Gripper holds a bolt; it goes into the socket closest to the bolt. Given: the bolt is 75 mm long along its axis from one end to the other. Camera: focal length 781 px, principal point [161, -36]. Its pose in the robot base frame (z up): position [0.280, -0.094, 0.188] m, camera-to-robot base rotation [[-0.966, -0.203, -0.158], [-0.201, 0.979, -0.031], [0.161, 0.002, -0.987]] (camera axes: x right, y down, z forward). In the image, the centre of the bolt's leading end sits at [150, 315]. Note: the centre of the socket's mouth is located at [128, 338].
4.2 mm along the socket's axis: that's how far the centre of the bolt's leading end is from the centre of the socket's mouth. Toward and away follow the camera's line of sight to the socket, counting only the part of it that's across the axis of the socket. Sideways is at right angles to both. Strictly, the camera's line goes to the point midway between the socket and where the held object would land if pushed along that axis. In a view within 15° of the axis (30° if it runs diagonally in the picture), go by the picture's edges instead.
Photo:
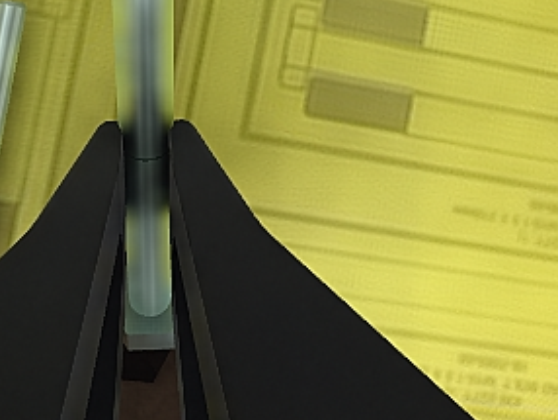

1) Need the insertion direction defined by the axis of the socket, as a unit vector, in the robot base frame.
[0.00, 0.82, -0.57]
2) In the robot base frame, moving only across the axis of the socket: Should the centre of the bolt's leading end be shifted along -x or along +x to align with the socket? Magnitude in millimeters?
+x, 3 mm
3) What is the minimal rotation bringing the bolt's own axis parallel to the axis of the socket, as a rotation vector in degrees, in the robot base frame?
[0, -9, -12]
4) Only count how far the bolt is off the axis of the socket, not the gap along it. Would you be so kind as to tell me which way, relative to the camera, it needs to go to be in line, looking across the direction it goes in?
Toward the camera
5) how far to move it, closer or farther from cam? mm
closer, 3 mm
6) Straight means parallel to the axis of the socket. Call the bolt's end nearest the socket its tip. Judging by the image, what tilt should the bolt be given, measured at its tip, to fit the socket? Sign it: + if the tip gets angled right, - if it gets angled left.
-14°
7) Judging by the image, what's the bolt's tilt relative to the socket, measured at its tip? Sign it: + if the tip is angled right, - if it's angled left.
14°
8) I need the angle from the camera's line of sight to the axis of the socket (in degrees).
33°
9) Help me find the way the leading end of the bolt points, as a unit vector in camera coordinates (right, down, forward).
[0.01, 0.83, 0.55]
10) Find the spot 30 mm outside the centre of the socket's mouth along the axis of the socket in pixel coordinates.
[175, 227]
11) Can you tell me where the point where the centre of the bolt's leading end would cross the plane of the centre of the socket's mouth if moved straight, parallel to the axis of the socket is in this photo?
[144, 329]
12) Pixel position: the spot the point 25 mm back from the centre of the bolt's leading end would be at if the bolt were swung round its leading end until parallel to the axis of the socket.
[191, 222]
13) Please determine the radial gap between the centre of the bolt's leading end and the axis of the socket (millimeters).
3 mm
